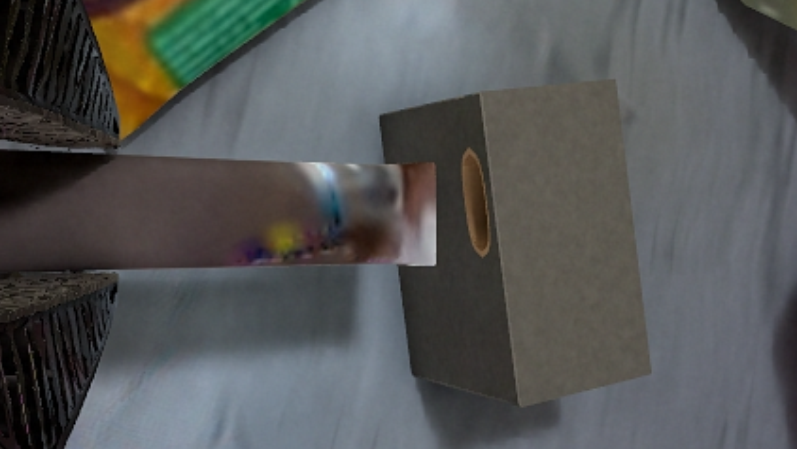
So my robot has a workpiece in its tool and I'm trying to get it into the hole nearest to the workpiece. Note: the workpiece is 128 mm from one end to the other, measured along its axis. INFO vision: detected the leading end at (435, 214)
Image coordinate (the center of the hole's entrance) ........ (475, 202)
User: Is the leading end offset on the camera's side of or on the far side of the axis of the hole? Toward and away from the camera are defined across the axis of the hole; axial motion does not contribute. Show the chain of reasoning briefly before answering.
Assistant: Leading end at (435, 214), hole at (475, 202)
Gap along the axis ≈ 17.6 mm
Pushed straight in, it lands at (506, 203)
Its miss has a component of 30.1 px towards the camera
Scale that way ≈ 2.06 px/mm
Offset = 30.1 / 2.06 = 14.6 mm
Answer: camera's side

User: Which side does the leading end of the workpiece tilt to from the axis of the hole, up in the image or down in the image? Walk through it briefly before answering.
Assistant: Leading end at (435, 214)
50 mm back along its center line: (218, 212)
If it were straight, that would be at (205, 249)
The difference has a component of 34.0 px up in the image
At about 5.23 px/mm, that's 34.0 / 5.23 = 6.5 mm
Its tail end leans asin(6.5 / 50) = 7° that way, so its leading end points down in the image
Answer: down

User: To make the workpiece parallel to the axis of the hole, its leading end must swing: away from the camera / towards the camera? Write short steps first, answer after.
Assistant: If it were straight, the workpiece would be seen about 65° from end-on
It's seen about 55° from end-on
Its tail end leans 65 - 55 = 10° towards the camera, so its leading end points away from the camera
Answer: towards
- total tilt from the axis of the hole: 13°
